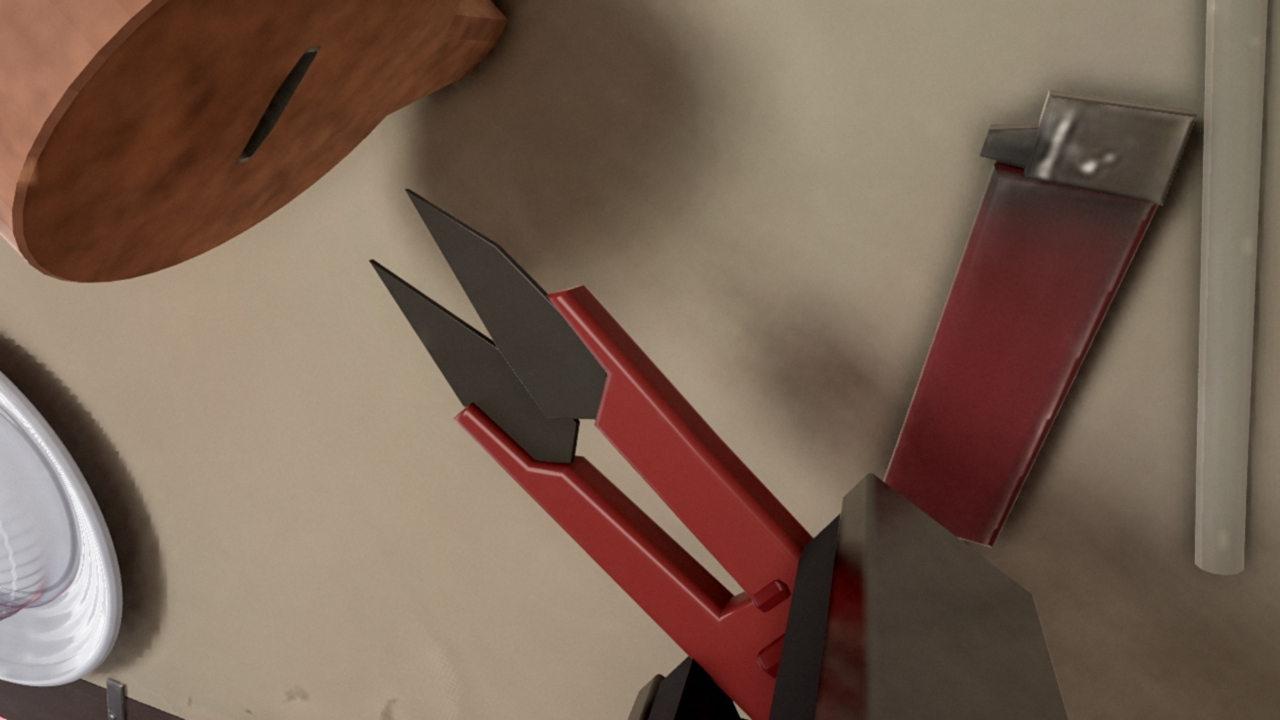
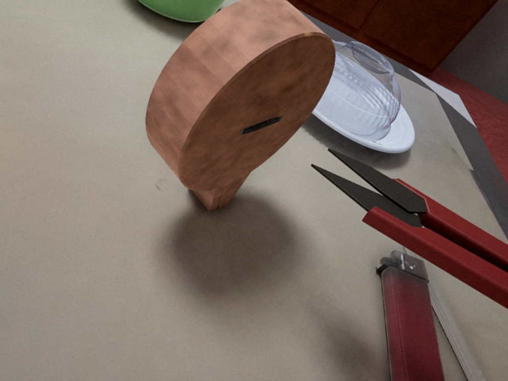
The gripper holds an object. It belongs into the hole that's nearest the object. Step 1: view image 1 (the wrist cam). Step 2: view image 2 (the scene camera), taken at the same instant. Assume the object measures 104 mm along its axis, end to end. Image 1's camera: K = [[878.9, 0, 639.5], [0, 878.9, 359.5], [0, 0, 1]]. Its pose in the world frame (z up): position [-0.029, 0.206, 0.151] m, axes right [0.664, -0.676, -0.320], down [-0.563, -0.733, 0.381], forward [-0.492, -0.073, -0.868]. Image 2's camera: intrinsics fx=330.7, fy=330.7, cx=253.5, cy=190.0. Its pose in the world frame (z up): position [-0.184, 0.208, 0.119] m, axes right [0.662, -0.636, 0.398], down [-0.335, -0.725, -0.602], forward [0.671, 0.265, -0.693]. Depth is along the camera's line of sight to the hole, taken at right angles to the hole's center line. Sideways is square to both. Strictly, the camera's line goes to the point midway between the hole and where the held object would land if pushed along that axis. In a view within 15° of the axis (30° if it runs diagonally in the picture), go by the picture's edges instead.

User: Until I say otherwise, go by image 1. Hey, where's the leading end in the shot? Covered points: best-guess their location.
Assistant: (388, 225)

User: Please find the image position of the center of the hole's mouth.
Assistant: (276, 107)

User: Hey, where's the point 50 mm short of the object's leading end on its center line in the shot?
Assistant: (666, 520)

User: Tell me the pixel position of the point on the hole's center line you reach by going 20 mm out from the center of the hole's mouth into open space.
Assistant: (383, 222)

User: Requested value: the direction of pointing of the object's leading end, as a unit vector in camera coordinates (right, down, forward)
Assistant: [-0.69, -0.71, 0.16]

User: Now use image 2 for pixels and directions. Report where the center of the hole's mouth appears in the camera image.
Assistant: (262, 124)

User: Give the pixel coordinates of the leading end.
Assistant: (319, 156)

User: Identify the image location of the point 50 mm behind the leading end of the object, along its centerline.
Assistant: (469, 247)

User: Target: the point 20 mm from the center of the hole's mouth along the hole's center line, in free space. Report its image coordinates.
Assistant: (301, 165)

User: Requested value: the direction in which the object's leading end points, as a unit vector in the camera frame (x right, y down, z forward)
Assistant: [-0.79, -0.54, 0.30]

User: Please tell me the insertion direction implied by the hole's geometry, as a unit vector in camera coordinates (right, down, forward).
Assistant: [-0.64, -0.73, 0.26]

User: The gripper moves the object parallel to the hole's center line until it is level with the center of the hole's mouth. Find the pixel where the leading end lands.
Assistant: (275, 111)

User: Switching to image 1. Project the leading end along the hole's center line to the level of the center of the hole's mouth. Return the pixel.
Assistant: (262, 91)

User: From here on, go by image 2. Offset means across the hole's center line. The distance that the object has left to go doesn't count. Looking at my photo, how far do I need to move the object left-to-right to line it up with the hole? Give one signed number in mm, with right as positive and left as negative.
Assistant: -6.3 mm

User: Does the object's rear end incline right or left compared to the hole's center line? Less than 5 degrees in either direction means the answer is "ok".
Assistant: right
